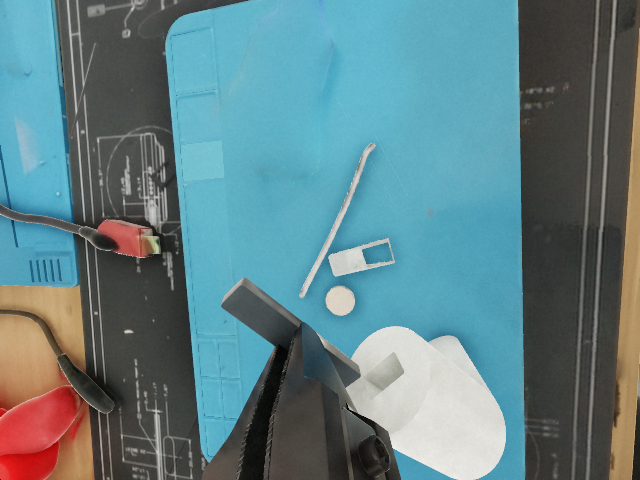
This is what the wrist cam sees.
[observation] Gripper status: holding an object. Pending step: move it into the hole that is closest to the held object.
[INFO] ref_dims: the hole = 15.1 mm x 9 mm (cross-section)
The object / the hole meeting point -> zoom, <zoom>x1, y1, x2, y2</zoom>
<zoom>210, 250, 440, 480</zoom>
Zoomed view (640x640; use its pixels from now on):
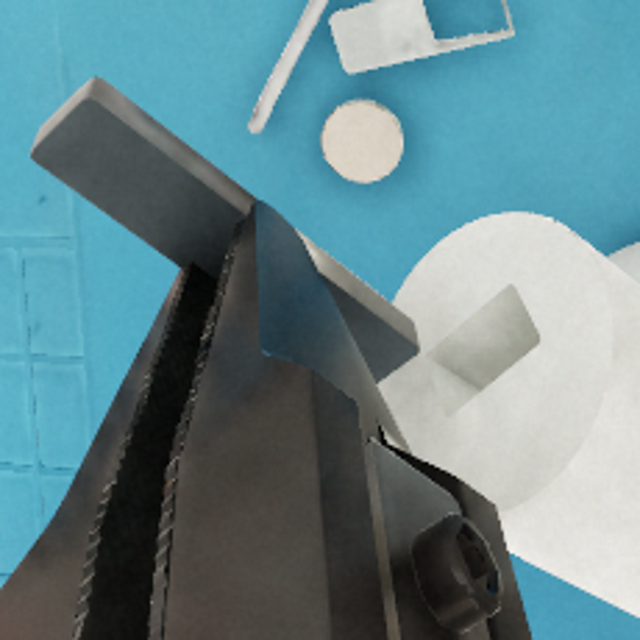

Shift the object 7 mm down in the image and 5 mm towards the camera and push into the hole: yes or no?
No. That move goes the wrong way. Tilt the object's back end 4.3° down in the image and 2.9° towards the camera, pivoting on its leading end. Roll it 3.8° counterclockwise, as seen from its back end. Shift the object 7 mm up in the image and 5 mm towards the camera. Then push it straight in.

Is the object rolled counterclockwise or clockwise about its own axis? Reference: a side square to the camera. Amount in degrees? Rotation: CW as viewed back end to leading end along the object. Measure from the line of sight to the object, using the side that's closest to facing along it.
Clockwise, 33.7°
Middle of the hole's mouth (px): [480, 348]
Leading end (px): [389, 360]
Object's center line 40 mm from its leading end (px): [131, 168]
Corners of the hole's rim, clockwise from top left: [423, 355], [512, 280], [543, 340], [446, 420]
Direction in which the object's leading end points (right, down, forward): [0.69, 0.64, 0.33]
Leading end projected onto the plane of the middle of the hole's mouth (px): [429, 385]
